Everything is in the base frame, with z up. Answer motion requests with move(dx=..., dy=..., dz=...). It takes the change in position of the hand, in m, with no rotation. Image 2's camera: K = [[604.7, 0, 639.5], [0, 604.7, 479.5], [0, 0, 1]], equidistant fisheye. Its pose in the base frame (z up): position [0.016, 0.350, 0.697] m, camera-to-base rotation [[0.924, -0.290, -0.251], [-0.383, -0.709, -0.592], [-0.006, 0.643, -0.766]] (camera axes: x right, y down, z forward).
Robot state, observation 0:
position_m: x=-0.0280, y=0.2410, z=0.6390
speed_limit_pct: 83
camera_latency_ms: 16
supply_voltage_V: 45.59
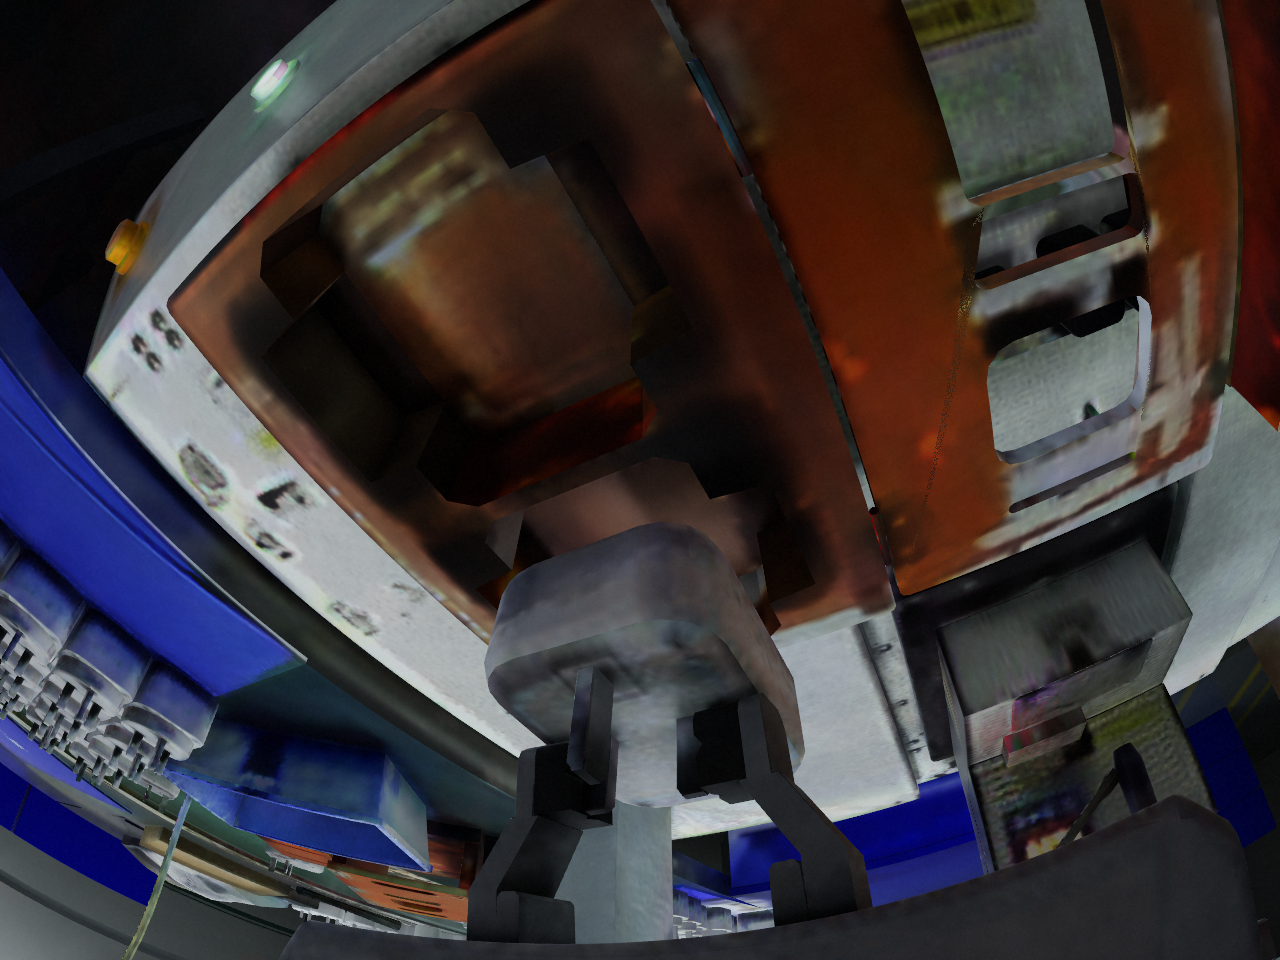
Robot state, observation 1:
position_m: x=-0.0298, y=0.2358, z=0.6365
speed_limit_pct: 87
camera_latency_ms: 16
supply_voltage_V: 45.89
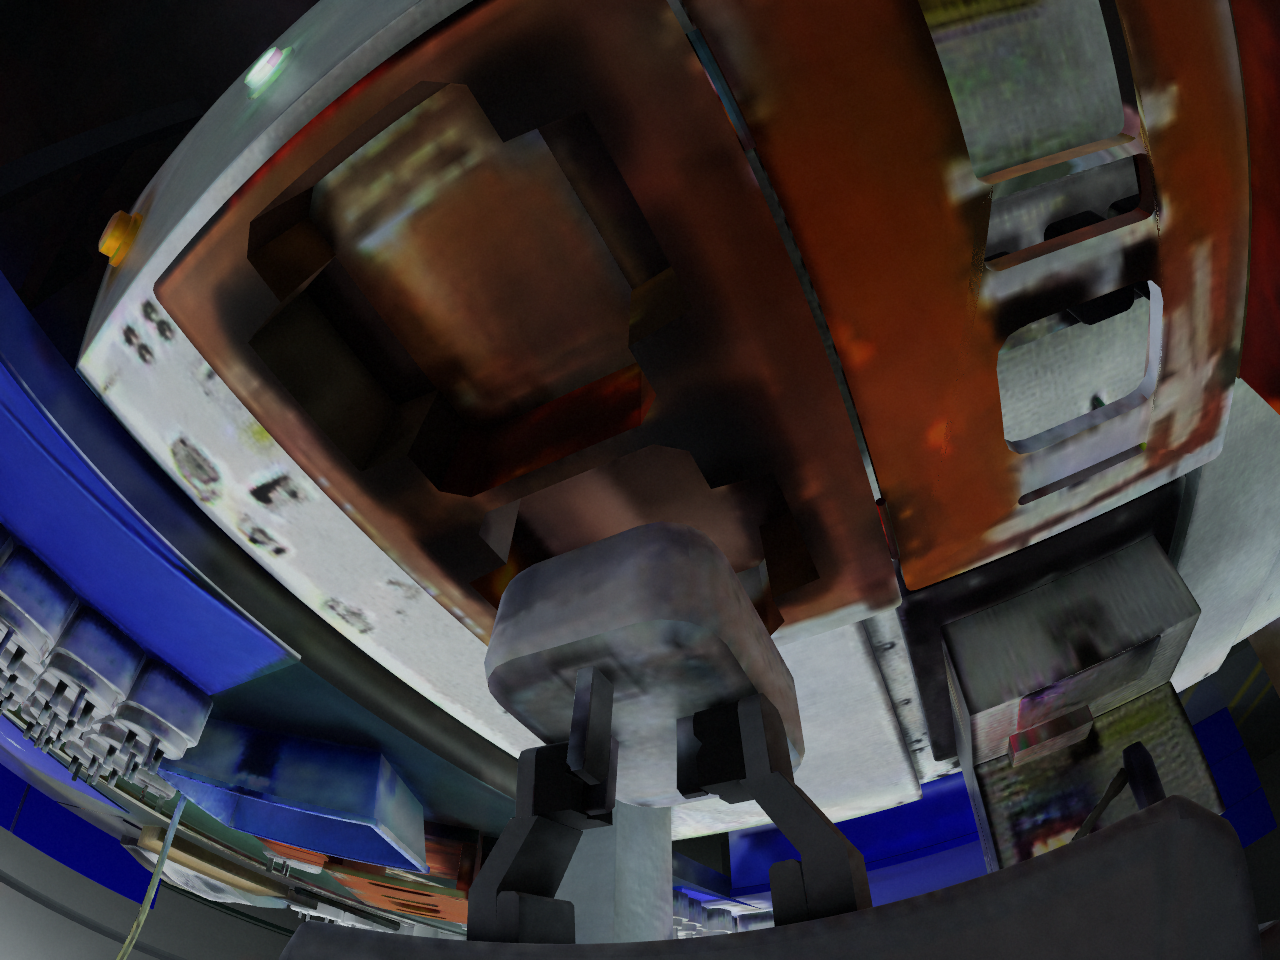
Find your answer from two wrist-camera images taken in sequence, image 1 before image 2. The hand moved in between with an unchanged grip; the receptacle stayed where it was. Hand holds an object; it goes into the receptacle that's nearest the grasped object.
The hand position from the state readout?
x=-0.0298, y=0.2358, z=0.6365
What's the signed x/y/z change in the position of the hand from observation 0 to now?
x=-0.0018, y=-0.0052, z=-0.0025
